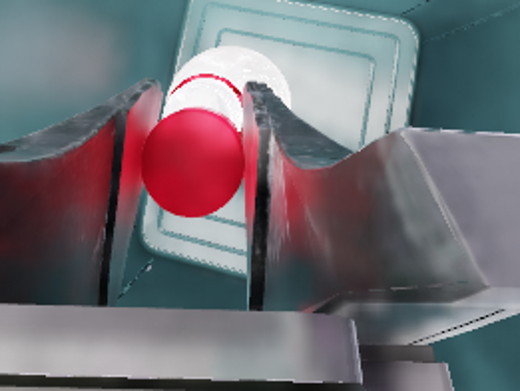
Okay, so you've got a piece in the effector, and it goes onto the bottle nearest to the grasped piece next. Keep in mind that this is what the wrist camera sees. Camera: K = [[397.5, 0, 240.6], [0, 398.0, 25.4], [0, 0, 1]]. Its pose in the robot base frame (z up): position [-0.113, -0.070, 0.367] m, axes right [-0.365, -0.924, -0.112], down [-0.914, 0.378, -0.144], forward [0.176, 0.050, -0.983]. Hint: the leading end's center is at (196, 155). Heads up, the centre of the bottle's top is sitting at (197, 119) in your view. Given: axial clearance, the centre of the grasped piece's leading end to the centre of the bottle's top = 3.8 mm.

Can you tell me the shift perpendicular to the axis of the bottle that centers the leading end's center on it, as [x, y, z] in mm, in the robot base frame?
[10.6, -3.3, 0.0]
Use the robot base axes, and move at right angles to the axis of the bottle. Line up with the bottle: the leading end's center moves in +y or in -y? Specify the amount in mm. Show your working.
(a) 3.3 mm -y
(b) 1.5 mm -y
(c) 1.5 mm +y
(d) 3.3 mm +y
Move right ≈ -0.9 mm, along [-0.37, -0.93, 0.00]
Move down in the image ≈ -11.1 mm, along [-0.93, 0.37, 0.00]
y: -0.9 × -0.93 + -11.1 × 0.37 = -3.3 mm
=> a
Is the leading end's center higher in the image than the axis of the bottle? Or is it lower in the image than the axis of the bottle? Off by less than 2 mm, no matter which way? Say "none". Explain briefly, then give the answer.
Leading end at (196, 155), bottle at (197, 119)
Gap along the axis ≈ 3.8 mm
Pushed straight on, it lands at (199, 153)
Its miss has a component of 34.0 px down in the image
Scale that way ≈ 3.06 px/mm
Offset = 34.0 / 3.06 = 11.1 mm
=> Lower
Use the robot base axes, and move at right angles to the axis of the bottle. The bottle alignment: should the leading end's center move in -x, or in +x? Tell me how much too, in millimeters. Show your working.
Move right ≈ -0.9 mm, along [-0.37, -0.93, 0.00]
Move down in the image ≈ -11.1 mm, along [-0.93, 0.37, 0.00]
x: -0.9 × -0.37 + -11.1 × -0.93 = 10.7 mm
=> +x, 10.7 mm
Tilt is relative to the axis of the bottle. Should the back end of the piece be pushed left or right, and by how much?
Left, 7°
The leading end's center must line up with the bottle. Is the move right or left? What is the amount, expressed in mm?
Left, 0.9 mm
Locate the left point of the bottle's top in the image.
(161, 119)
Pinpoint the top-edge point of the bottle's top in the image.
(197, 82)
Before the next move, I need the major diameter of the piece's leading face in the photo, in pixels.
102 px
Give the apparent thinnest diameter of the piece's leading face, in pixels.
97 px
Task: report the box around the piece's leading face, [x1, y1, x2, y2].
[147, 105, 245, 207]
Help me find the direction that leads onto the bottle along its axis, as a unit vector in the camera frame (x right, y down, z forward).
[0.11, 0.14, 0.98]
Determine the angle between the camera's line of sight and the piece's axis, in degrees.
10°
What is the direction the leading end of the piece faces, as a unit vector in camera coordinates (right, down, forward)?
[-0.01, 0.17, 0.99]
